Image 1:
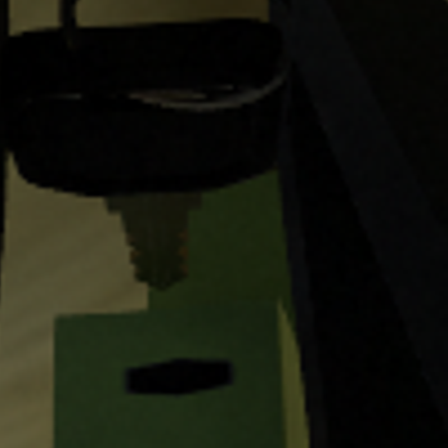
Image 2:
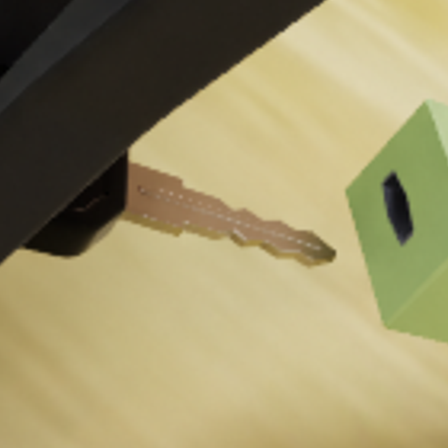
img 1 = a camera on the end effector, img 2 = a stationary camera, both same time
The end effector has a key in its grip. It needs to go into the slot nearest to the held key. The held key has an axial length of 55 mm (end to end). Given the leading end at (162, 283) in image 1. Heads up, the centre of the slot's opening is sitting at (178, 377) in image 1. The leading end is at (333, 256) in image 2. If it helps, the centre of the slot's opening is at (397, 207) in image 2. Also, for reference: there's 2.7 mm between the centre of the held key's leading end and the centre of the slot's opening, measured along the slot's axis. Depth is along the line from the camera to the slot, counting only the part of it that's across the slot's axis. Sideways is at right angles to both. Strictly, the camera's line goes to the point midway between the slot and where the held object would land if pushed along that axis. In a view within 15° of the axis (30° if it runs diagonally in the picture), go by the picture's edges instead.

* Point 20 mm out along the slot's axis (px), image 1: (138, 319)
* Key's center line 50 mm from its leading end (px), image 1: (133, 3)
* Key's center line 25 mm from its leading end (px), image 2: (115, 186)
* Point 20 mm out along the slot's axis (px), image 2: (241, 155)
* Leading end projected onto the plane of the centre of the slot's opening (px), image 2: (353, 262)
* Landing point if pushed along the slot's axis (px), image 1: (167, 292)
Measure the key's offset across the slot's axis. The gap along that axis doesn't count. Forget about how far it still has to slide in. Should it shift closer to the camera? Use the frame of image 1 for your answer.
Yes
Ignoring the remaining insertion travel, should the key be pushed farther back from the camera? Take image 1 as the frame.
No.
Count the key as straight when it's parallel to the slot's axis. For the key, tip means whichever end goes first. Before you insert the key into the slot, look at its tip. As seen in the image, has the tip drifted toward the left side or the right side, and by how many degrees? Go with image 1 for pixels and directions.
The left side, 9 degrees
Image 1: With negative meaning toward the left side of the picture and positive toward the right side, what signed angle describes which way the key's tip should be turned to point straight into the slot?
+9°
